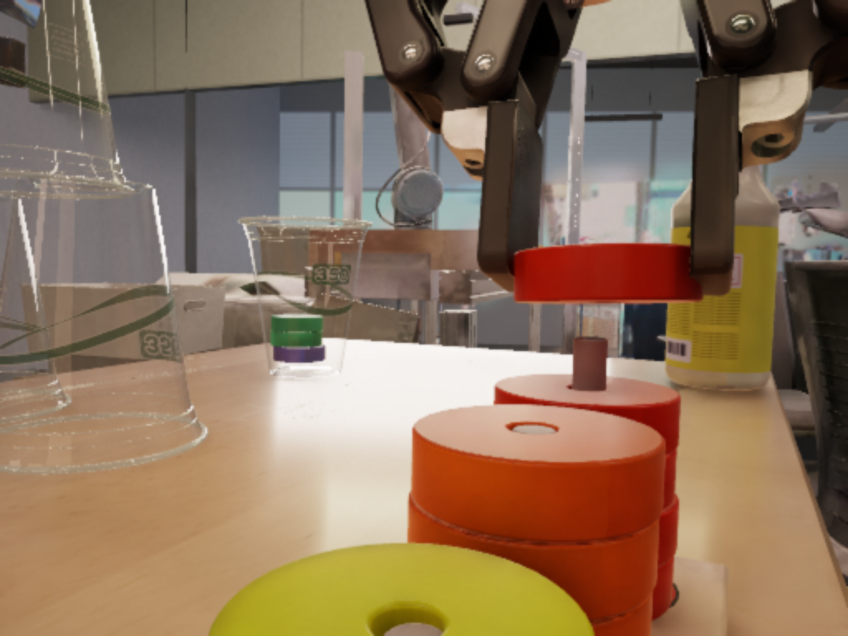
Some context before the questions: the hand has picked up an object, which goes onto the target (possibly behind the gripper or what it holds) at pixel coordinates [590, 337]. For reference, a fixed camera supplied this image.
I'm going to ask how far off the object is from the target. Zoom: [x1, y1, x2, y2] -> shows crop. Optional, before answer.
[450, 160, 730, 440]
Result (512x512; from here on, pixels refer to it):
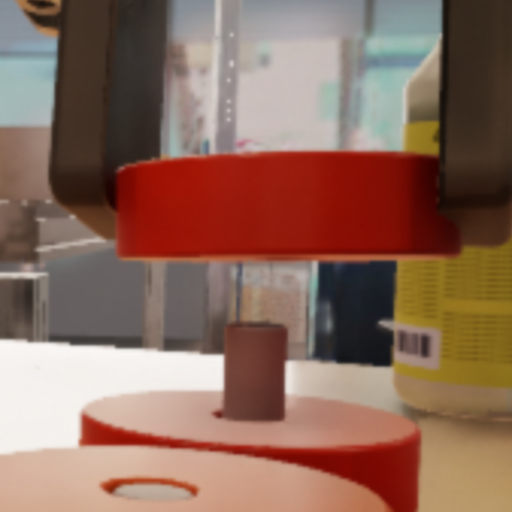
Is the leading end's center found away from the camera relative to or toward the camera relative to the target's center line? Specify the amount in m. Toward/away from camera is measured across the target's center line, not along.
Hard to tell from this view: somewhere between 0.010 m toward and 0.005 m away. A closer look or another angle would help.
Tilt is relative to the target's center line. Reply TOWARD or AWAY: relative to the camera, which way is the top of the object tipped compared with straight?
AWAY
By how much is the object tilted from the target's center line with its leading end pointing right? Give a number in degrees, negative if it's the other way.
+2
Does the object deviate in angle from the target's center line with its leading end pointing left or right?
Right
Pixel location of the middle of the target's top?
x=256, y=324
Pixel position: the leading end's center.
x=283, y=259
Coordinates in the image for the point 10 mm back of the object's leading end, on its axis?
x=283, y=169
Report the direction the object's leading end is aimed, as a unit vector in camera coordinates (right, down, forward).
[0.00, 1.00, 0.00]
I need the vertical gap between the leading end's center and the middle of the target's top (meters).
0.007 m
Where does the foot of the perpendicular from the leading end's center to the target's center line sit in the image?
x=258, y=259
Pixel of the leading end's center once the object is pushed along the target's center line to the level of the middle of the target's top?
x=280, y=323
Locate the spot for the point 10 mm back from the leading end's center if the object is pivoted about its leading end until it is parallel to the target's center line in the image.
x=286, y=169
